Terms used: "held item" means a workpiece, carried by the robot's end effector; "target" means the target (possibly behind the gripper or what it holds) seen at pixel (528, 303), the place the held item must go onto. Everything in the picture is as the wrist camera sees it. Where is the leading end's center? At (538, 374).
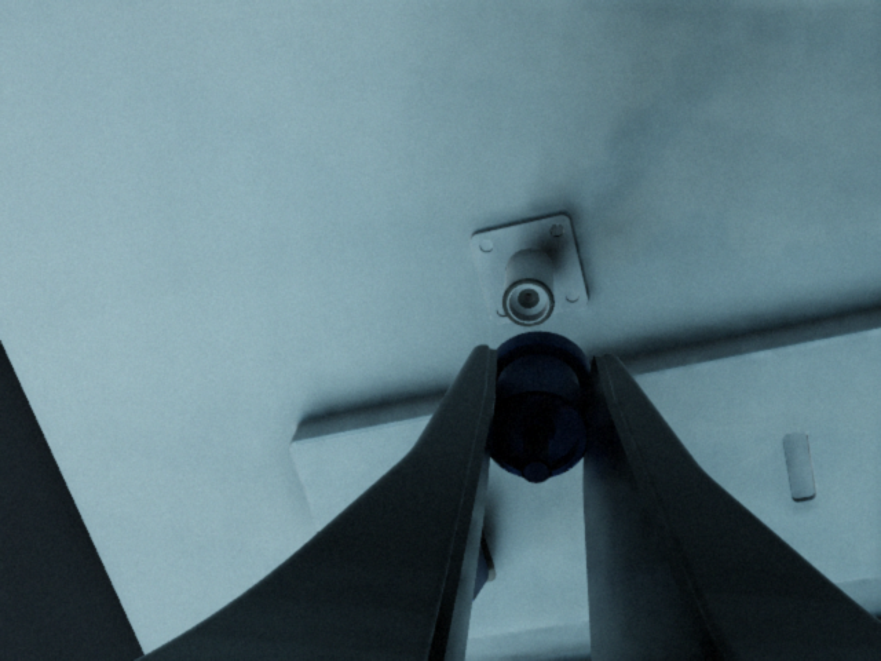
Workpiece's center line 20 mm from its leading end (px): (536, 460)
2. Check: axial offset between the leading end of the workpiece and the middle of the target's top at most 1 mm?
No
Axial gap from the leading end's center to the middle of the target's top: 26.1 mm
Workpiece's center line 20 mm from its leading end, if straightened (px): (537, 447)
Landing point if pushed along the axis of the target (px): (539, 303)
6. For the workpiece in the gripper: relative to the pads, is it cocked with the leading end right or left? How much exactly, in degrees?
Right, 1 degree
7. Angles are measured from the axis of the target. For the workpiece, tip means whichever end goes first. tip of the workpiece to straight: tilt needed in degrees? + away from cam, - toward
+6°
